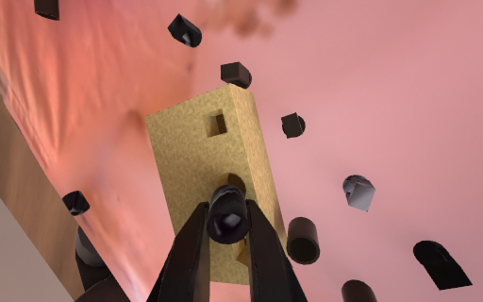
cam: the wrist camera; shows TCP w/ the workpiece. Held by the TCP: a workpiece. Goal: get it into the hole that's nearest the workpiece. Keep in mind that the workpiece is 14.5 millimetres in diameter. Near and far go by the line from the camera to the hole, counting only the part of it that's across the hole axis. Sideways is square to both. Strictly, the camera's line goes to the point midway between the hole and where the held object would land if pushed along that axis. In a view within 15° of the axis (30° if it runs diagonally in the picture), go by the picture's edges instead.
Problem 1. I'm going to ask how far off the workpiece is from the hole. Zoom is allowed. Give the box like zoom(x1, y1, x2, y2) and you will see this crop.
zoom(180, 140, 280, 240)
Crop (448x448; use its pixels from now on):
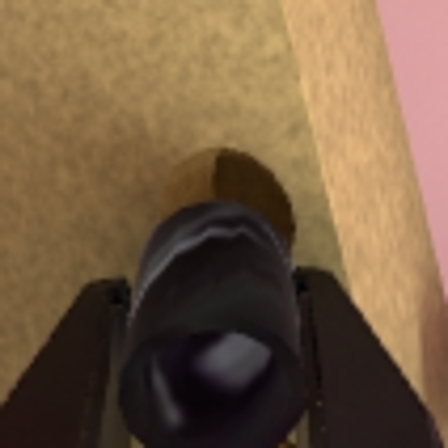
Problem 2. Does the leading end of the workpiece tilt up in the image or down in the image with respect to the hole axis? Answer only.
up
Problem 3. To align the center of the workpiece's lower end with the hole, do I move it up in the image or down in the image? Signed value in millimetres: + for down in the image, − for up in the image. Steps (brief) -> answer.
Leading end at [216, 251], hole at [225, 220]
Gap along the axis ≈ 2.7 mm
Pushed straight in, it lands at [227, 242]
Its miss has a component of 19.4 px down in the image
Scale that way ≈ 9.91 px/mm
Offset = 19.4 / 9.91 = 2.0 mm
=> -2.0
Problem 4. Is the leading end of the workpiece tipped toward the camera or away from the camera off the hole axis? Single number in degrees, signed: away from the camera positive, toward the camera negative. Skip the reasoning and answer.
13
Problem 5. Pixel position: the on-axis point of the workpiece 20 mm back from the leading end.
[213, 395]
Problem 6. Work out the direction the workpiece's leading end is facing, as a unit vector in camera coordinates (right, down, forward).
[-0.05, -0.33, 0.94]
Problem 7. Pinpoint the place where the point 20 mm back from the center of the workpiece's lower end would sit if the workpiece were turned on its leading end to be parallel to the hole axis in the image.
[99, 340]
